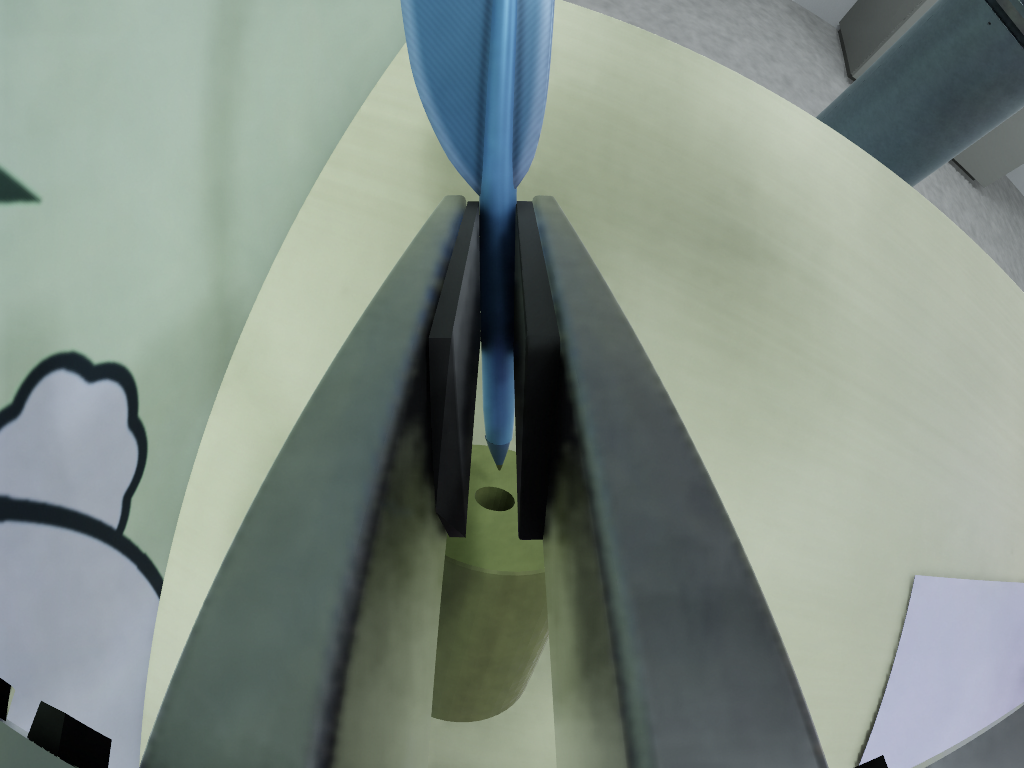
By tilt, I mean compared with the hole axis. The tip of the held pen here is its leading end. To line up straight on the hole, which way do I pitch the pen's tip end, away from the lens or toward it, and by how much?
Toward the lens, 6°

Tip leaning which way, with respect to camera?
Away from the camera.

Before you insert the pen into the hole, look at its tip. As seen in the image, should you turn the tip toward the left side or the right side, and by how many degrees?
The left side, 12 degrees

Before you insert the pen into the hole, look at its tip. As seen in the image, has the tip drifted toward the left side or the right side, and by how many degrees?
The right side, 12 degrees

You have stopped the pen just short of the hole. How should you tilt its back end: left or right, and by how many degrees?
Right, 12°

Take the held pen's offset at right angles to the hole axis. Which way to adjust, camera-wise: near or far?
Near.
